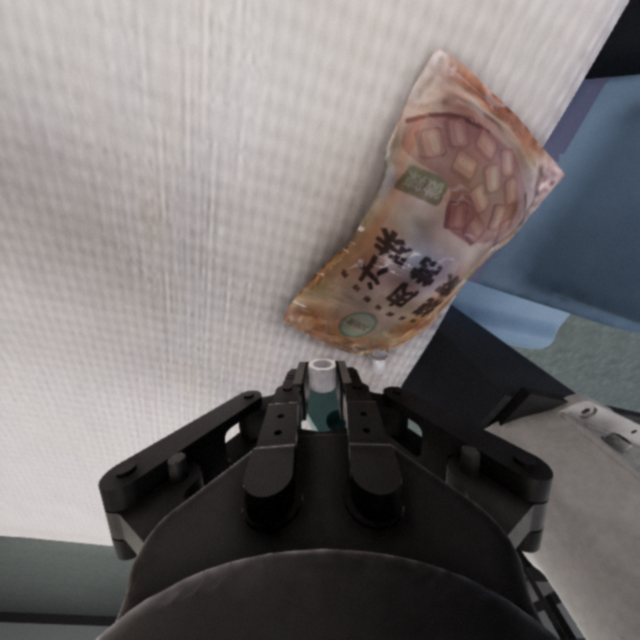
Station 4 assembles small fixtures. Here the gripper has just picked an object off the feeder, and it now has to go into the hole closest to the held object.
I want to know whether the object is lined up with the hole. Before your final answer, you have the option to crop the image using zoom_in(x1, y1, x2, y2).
zoom_in(230, 350, 370, 490)
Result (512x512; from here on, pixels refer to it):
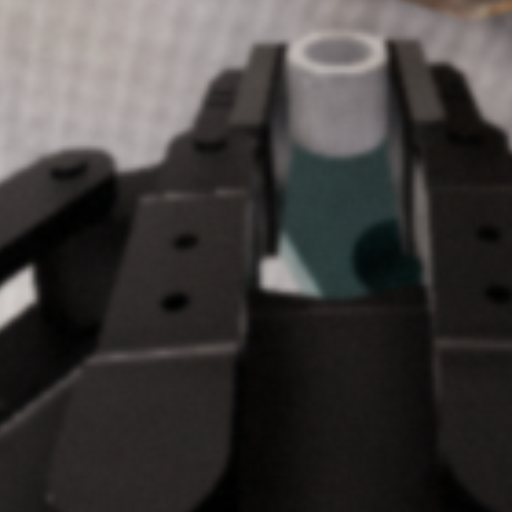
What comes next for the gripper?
Tilt the object's rear end 8 deg left and 14 deg towards the camera, pivoting on its leading end. Shift the object 8.2 mm right and 3.7 mm away from the camera. Then slide it straight in.
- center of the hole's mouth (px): (397,256)
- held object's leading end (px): (338,132)
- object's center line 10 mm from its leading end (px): (338,83)
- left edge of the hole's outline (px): (351,263)
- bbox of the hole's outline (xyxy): [352, 219, 443, 298]
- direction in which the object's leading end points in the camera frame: [0.00, 0.98, 0.21]
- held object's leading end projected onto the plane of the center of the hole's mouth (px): (361,277)
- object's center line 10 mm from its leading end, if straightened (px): (331,91)
